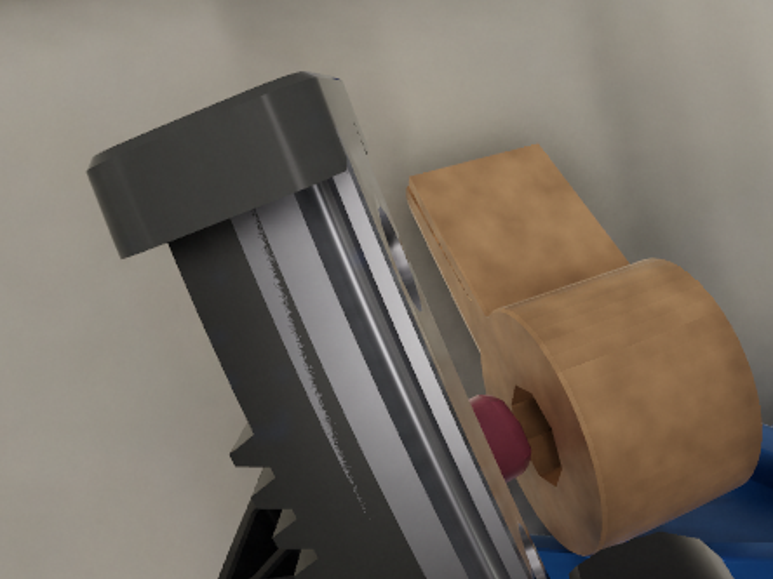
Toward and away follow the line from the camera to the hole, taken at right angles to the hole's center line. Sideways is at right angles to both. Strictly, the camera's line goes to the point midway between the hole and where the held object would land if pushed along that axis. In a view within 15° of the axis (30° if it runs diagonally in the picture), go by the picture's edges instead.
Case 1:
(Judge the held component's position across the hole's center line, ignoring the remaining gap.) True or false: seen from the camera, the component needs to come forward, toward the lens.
True
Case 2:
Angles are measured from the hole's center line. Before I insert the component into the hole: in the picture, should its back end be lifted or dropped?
Lifted
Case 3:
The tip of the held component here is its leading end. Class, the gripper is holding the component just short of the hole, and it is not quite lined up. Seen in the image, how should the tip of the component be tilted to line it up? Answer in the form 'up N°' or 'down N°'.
down 9°
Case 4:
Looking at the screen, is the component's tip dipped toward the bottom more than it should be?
No
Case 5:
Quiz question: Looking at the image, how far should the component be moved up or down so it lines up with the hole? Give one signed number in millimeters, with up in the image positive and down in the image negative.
-2.4 mm
